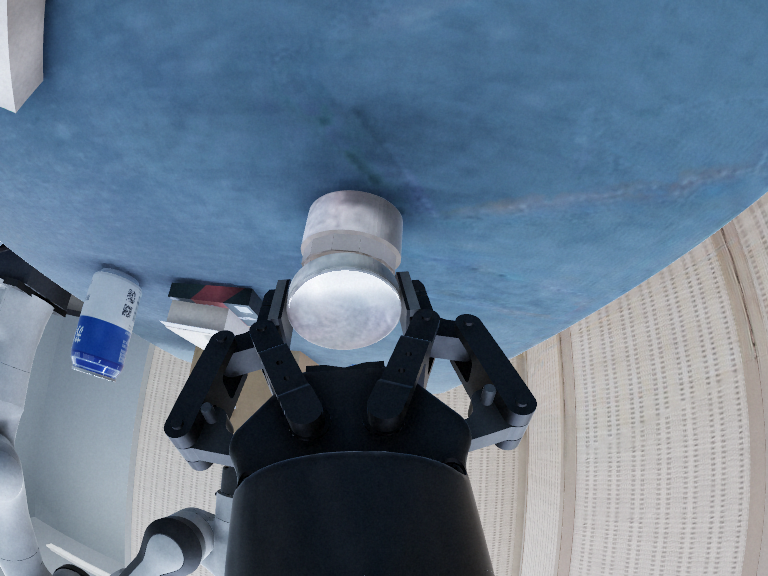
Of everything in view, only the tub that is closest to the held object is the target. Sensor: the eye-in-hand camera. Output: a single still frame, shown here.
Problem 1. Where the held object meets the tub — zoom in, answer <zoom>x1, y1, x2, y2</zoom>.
<zoom>230, 200, 430, 400</zoom>
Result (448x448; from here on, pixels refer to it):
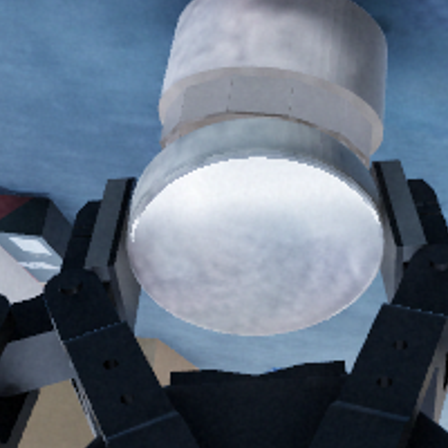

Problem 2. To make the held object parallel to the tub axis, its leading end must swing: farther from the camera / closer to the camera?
closer

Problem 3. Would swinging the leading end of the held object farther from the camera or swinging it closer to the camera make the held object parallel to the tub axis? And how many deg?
27° closer

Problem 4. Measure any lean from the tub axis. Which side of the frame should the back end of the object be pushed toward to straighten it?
Left

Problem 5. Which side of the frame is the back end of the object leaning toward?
Right

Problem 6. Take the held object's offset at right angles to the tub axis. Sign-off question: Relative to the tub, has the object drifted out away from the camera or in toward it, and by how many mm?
In toward the camera, 2.3 mm

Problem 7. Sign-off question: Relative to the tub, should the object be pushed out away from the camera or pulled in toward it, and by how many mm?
Out away from the camera, 2.3 mm

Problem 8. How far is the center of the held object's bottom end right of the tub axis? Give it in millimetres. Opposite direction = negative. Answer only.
-0.6

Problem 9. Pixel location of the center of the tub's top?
[265, 163]

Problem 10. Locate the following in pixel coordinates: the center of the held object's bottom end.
[255, 217]

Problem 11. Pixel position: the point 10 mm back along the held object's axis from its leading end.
[256, 247]

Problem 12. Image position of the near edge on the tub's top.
[272, 112]

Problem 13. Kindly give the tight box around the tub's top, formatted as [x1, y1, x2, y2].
[160, 111, 370, 204]

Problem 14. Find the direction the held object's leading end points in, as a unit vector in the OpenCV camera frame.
[-0.10, -0.66, 0.75]

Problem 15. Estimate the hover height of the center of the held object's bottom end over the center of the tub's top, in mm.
15.2

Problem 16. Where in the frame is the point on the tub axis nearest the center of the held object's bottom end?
[257, 221]

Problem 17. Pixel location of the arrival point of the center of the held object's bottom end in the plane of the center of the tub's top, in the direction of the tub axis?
[263, 158]
